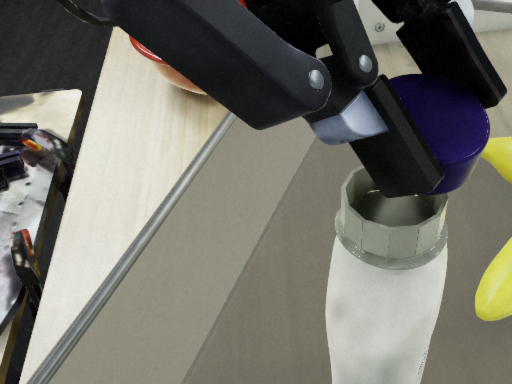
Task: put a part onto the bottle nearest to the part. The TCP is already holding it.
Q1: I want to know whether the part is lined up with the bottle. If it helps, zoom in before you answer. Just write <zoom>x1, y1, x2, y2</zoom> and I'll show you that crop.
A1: <zoom>242, 20, 512, 290</zoom>
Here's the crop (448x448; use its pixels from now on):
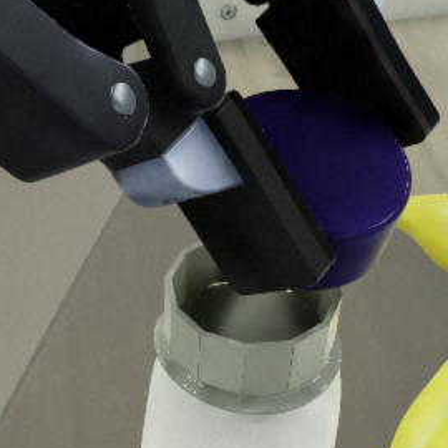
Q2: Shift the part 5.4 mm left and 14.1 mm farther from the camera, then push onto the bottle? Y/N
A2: No. That move goes the wrong way. Tilt the part's rear end 11° left and 10° farther from the camera, pivoting on its bottom. Move the part 5.4 mm left and 14.1 mm closer to the camera. Then guide it straight on.
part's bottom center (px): [286, 213]
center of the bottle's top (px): [252, 285]
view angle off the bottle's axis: 47°
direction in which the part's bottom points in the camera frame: [-0.07, 0.57, 0.82]
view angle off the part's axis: 43°
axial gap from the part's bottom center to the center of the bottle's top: 8.7 mm
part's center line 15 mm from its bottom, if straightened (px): [293, 155]
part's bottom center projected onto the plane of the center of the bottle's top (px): [283, 244]
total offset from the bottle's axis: 15.1 mm
